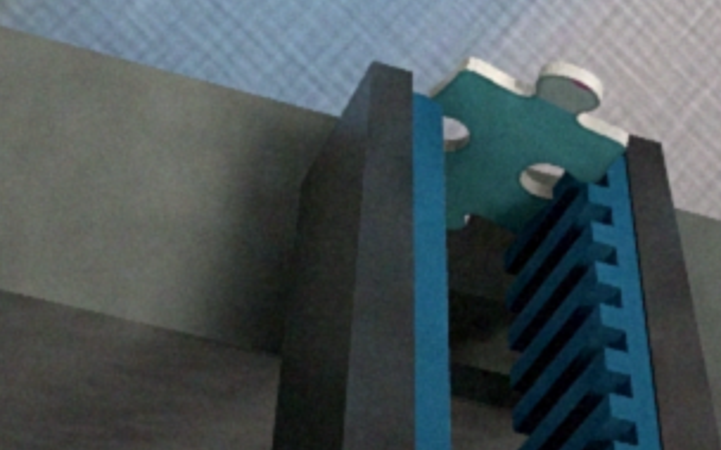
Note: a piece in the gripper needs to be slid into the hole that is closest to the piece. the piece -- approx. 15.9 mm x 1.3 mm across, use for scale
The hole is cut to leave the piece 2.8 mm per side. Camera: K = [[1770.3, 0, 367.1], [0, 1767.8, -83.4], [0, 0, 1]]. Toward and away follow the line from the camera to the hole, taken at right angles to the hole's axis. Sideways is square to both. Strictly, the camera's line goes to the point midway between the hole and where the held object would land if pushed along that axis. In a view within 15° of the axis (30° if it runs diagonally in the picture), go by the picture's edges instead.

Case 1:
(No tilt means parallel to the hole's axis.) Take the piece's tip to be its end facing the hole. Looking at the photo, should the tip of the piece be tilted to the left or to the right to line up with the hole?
To the right.

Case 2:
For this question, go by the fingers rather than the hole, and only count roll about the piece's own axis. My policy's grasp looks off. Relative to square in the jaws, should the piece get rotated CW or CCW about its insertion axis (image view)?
CCW

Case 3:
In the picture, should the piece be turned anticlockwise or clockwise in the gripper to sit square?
anticlockwise

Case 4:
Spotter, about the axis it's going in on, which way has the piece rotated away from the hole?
Clockwise

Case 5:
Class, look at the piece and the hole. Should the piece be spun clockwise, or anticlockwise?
anticlockwise

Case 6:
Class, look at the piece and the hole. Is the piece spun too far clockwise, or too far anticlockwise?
clockwise

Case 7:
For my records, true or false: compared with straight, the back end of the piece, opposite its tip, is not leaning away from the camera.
True

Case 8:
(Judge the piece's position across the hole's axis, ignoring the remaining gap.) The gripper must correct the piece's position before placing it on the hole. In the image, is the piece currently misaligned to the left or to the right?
To the left
